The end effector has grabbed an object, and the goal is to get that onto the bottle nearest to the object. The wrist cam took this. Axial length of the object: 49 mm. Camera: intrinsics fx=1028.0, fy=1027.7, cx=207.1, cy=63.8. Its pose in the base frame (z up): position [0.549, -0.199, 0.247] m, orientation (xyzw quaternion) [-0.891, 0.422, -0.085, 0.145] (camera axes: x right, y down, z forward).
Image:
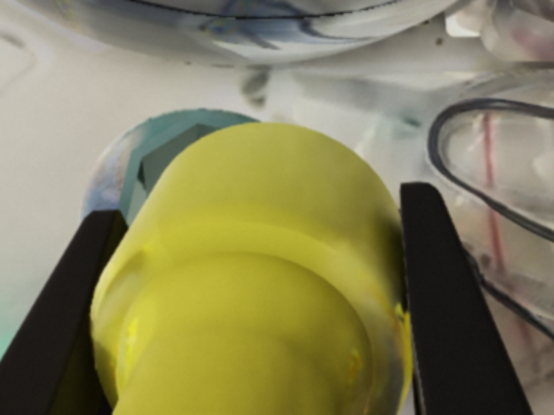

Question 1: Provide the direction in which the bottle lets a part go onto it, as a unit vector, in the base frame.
[0.00, 0.00, -1.00]
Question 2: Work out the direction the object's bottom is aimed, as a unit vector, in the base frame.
[0.53, 0.19, -0.82]
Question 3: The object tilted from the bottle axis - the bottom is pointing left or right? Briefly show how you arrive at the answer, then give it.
Bottom at (273, 246)
30 mm back along its center line: (235, 395)
If it were straight, that would be at (307, 186)
The difference has a component of 69.9 px left
At about 12.38 px/mm, that's 69.9 / 12.38 = 5.6 mm
Its top leans asin(5.6 / 30) = 11° that way, so its bottom points right
Answer: right
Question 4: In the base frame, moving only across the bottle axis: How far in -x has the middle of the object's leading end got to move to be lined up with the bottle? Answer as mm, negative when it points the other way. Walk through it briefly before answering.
Move right ≈ -6.2 mm, along [0.63, -0.78, 0.00]
Move down in the image ≈ -6.2 mm, along [-0.78, -0.63, 0.00]
x: -6.2 × 0.63 + -6.2 × -0.78 = 0.9 mm
Answer: -0.9
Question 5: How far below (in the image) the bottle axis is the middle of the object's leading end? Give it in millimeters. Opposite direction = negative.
+6.2
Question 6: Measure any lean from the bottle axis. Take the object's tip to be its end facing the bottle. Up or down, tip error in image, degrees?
Up 32°
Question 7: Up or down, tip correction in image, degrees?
Down 32°
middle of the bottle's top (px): (213, 206)
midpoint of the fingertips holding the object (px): (263, 226)
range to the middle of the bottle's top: 12.3 cm
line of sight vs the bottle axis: 12°
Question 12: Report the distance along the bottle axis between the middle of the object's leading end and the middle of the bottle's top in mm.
Unclear from nearly end-on: roughly 0 to 11 mm. A side view would help.
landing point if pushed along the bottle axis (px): (266, 259)
